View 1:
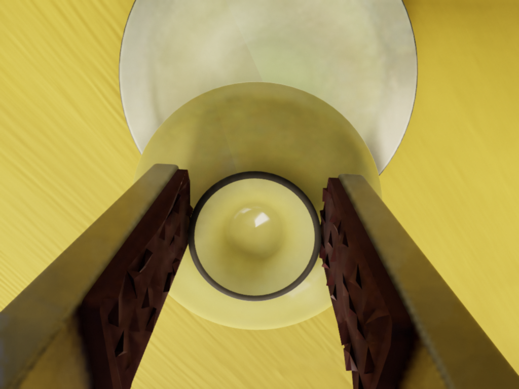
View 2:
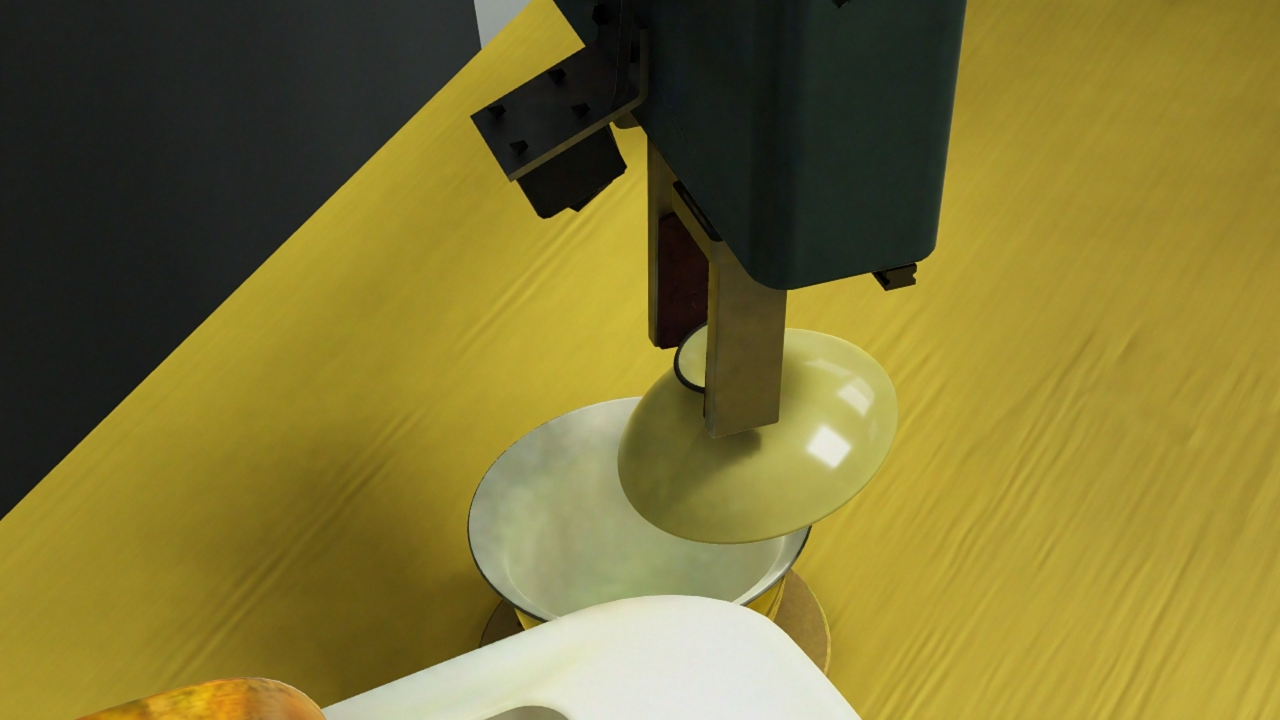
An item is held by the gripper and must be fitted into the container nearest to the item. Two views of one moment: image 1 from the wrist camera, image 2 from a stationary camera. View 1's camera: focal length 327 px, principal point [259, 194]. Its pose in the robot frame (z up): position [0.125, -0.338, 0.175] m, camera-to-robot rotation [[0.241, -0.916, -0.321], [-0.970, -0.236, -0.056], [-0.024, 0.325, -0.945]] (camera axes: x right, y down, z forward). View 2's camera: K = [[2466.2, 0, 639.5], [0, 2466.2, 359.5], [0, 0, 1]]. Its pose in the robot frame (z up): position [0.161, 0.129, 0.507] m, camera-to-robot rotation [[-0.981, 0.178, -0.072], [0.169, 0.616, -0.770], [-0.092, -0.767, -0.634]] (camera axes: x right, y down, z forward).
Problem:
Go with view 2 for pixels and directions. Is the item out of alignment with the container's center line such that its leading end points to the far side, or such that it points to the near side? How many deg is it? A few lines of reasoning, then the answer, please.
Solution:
Leading end at [757, 436]
10 mm back along its center line: [747, 409]
If it were straight, that would be at [754, 407]
The difference has a component of 1.3 px to the near side
At about 2.55 px/mm, that's 1.3 / 2.55 = 0.5 mm
Its back end leans asin(0.5 / 10) = 3° that way, so its leading end points to the far side
=> far side, 3°
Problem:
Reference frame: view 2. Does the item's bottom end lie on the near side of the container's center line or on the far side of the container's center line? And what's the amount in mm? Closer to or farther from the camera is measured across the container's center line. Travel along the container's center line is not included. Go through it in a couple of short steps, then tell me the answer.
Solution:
Leading end at [757, 436], container at [640, 509]
Gap along the axis ≈ 12.8 mm
Pushed straight in, it lands at [760, 472]
Its miss has a component of 24.0 px to the far side
Scale that way ≈ 2.6 px/mm
Offset = 24.0 / 2.6 = 9.2 mm
=> far side, 9.2 mm
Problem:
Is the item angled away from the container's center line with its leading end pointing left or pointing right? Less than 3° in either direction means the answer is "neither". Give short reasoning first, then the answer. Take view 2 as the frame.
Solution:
Leading end at [757, 436]
10 mm back along its center line: [747, 409]
If it were straight, that would be at [754, 407]
The difference has a component of 7.5 px left
At about 3.91 px/mm, that's 7.5 / 3.91 = 1.9 mm
Its back end leans asin(1.9 / 10) = 11° that way, so its leading end points right
=> right
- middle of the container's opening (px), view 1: [266, 94]
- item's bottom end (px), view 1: [256, 211]
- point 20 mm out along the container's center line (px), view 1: [266, 96]
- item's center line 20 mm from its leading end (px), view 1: [255, 226]
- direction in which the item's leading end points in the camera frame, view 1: [0.00, -0.13, 0.99]
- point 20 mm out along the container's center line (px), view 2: [632, 451]
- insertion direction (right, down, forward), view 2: [0.09, 0.77, 0.63]
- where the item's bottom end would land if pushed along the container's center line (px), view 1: [257, 197]
